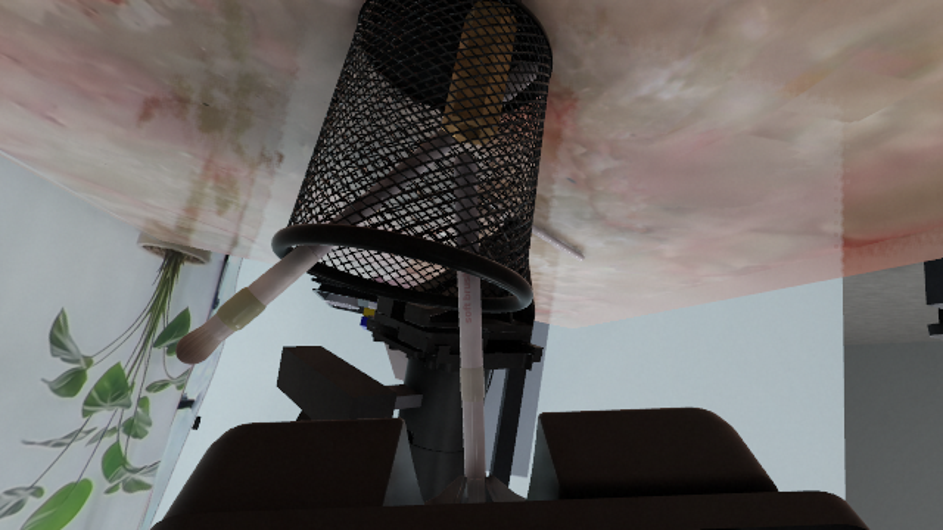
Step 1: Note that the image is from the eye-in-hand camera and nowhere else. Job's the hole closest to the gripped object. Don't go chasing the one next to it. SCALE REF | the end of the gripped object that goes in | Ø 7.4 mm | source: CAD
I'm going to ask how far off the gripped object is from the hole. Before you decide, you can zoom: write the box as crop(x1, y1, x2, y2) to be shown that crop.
crop(390, 70, 560, 240)
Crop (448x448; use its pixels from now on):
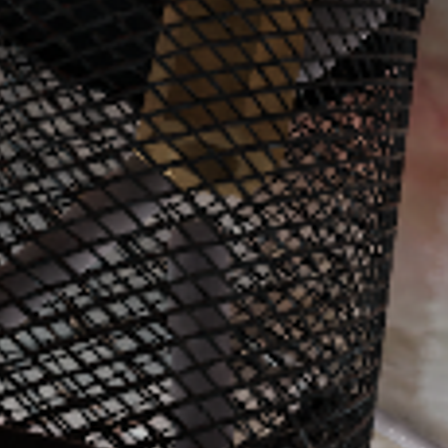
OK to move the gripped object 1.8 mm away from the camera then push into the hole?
No. Tilt the gripped object's back end 14° left and 14° toward the camera, pivoting on its leading end. Then make that move, and slide it straight in.
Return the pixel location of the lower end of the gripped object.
(196, 219)
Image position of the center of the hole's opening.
(206, 161)
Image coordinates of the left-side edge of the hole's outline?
(172, 153)
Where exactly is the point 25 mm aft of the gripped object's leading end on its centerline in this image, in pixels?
(203, 427)
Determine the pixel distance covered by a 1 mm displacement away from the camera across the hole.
4.2
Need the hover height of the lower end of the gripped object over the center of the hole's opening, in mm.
8.9 mm
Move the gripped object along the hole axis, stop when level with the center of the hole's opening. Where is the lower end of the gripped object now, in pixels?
(210, 154)
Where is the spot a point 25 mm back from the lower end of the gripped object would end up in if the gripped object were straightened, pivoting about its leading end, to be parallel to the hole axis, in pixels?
(156, 413)
